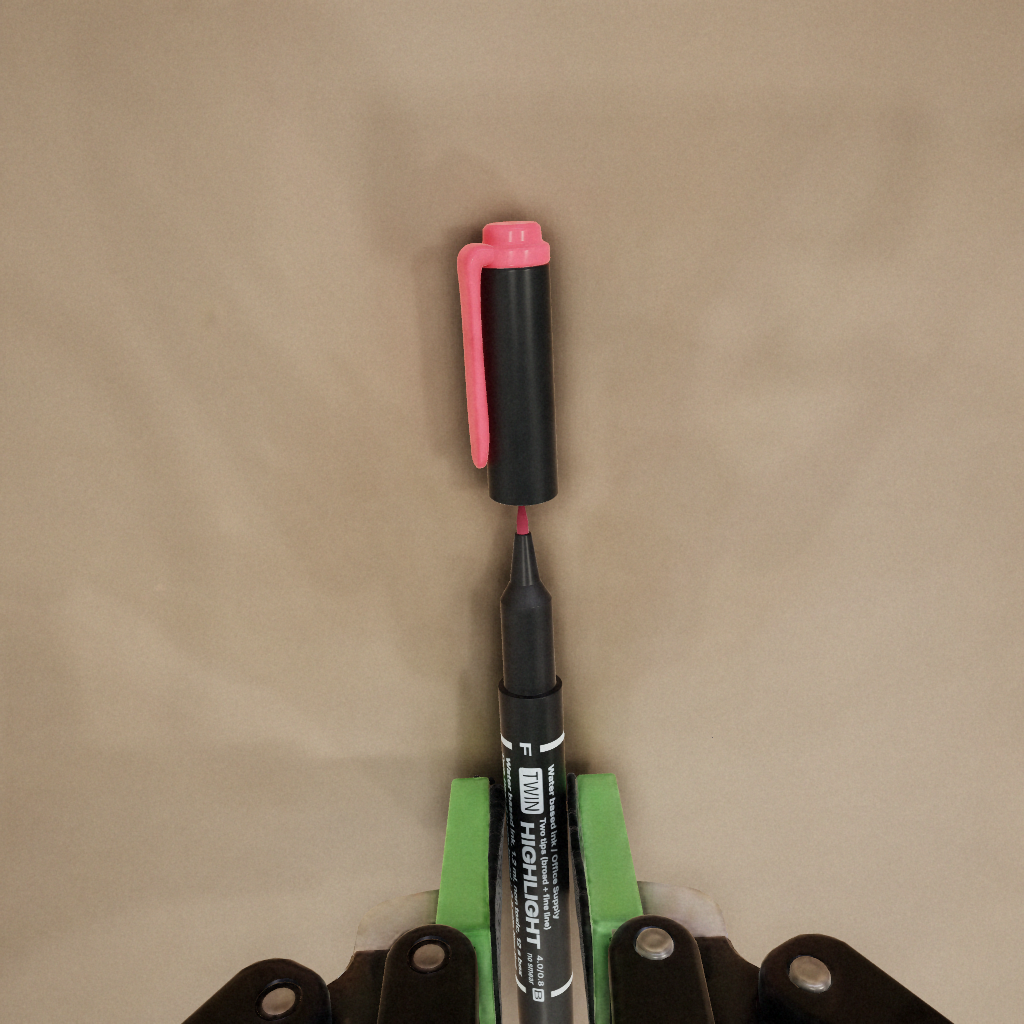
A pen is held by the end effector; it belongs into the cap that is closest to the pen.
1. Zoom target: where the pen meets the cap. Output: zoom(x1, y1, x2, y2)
zoom(360, 390, 630, 660)
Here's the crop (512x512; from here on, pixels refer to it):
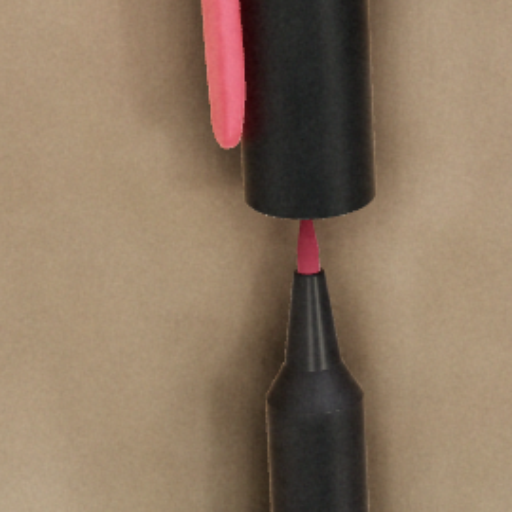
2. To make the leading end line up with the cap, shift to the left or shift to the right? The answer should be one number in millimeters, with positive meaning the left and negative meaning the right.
0
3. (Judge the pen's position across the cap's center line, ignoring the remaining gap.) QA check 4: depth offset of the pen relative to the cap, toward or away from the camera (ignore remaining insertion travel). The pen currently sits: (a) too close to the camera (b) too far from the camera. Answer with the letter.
b
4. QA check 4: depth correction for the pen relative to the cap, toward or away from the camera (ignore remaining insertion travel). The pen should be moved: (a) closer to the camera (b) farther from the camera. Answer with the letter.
a
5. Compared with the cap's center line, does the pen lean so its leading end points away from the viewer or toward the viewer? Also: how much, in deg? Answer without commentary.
6° away
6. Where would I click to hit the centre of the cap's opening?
(310, 196)
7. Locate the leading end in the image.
(305, 212)
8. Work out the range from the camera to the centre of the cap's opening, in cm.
13.5 cm
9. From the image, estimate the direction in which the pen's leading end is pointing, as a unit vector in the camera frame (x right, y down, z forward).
[-0.05, -0.96, -0.28]
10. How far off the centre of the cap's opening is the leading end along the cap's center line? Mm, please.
2 mm
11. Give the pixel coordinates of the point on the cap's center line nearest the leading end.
(311, 223)
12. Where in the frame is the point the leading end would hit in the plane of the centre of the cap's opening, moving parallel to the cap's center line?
(304, 185)
